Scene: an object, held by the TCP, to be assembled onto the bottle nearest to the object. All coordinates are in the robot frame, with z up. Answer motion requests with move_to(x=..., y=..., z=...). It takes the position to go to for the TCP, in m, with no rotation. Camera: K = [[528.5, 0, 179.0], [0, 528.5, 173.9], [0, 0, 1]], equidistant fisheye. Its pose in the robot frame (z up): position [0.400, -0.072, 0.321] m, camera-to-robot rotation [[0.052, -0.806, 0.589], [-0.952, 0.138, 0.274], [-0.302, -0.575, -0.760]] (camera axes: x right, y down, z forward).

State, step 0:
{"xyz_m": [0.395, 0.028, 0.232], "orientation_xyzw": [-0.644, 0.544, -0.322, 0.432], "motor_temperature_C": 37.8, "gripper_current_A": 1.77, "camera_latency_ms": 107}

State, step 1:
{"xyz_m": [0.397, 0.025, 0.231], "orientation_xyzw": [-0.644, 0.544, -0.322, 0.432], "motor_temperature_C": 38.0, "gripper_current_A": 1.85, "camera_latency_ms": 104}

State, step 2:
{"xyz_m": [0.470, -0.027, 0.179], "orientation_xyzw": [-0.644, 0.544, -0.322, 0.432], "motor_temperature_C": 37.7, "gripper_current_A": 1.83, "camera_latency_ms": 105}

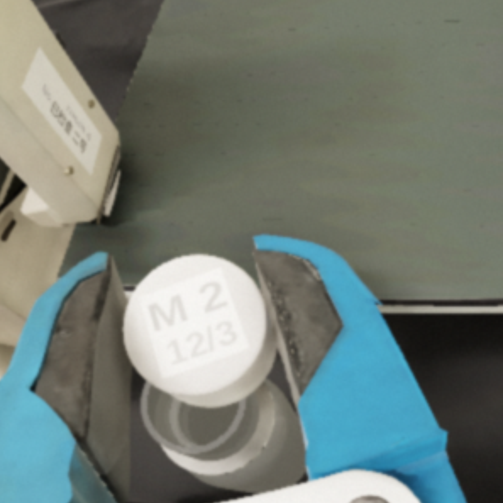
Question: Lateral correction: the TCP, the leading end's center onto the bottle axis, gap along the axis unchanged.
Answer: move_to(x=0.453, y=-0.019, z=0.179)

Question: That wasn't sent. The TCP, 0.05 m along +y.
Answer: move_to(x=0.470, y=0.023, z=0.179)

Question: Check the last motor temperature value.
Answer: 37.7 C

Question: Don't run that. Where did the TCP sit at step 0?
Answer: [0.395, 0.028, 0.232]
